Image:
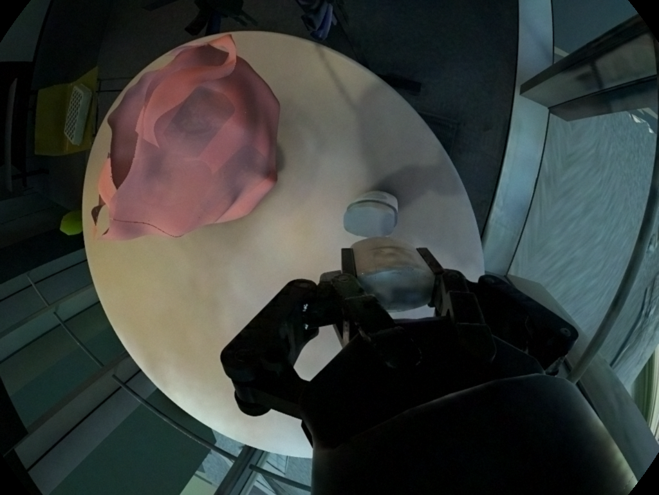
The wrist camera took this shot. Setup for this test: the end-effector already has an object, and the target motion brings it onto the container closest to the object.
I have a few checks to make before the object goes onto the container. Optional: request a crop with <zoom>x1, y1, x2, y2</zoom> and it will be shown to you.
<zoom>300, 190, 450, 340</zoom>
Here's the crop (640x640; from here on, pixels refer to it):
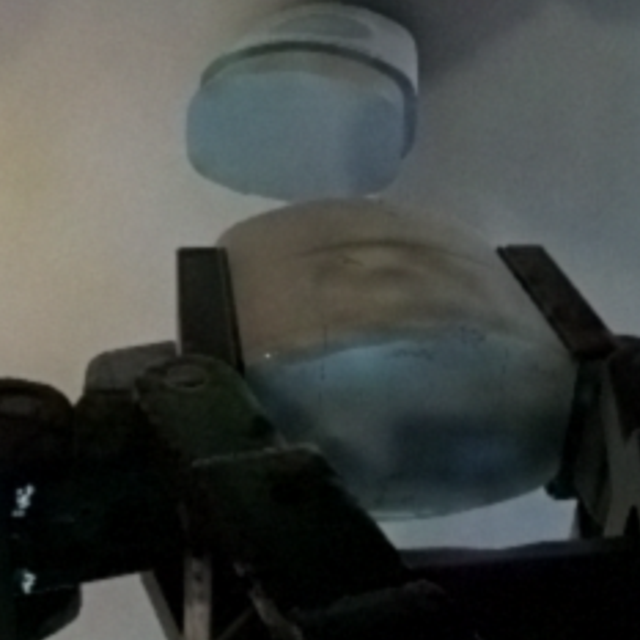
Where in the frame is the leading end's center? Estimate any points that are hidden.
[353, 285]
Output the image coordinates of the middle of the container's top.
[293, 138]
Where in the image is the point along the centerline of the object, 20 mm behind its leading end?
[373, 341]
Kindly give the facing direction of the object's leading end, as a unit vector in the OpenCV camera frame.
[0.03, -0.36, 0.93]
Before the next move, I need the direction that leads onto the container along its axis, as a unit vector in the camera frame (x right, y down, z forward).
[0.25, -0.30, 0.92]
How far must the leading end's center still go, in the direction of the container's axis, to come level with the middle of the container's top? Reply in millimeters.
Hard to tell from nearly end-on: probably 31 to 53 mm. A look from the side would help.
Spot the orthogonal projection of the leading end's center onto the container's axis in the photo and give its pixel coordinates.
[267, 188]
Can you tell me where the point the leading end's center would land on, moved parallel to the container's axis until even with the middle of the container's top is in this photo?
[365, 220]
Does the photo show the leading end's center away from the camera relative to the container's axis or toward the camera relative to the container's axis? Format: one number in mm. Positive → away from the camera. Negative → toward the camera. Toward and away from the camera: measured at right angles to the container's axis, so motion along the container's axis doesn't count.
10.6
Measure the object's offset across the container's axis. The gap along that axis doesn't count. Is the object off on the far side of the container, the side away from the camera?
Yes
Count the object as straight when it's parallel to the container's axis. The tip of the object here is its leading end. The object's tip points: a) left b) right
a
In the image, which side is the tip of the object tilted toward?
Left
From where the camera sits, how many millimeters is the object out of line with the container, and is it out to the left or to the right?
17.3 mm, to the right
